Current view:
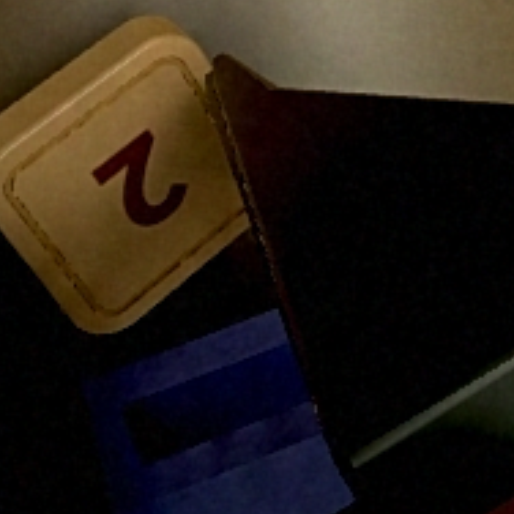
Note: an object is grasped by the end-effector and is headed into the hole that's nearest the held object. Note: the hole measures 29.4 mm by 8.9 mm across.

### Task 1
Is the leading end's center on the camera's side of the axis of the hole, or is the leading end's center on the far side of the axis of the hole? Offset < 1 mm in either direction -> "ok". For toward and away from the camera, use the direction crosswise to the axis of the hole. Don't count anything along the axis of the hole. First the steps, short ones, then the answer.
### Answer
Leading end at [186, 255], hole at [246, 390]
Gap along the axis ≈ 13.9 mm
Pushed straight in, it lands at [215, 344]
Its miss has a component of 54.4 px away from the camera
Scale that way ≈ 6.55 px/mm
Offset = 54.4 / 6.55 = 8.3 mm
Final answer: Far side
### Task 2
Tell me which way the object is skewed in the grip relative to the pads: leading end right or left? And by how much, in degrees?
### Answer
0 degrees
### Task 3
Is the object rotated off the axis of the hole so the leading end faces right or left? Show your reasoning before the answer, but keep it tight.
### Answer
Leading end at [186, 255]
20 mm back along its center line: [102, 135]
If it were straight, that would be at [141, 113]
The difference has a component of 43.5 px left
At about 9.08 px/mm, that's 43.5 / 9.08 = 4.8 mm
Its rear end leans asin(4.8 / 20) = 14° that way, so its leading end points right
Final answer: Right
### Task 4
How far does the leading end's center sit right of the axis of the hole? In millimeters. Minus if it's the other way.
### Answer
-1.9
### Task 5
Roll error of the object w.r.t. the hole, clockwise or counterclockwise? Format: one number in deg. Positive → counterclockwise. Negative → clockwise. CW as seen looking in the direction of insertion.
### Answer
13
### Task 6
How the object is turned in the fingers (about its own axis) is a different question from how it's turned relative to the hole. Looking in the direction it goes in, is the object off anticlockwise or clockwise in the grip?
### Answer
anticlockwise
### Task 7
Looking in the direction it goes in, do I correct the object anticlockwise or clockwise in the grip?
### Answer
clockwise
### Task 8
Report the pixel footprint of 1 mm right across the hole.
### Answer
8.8
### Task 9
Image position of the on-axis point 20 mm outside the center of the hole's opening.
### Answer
[204, 252]
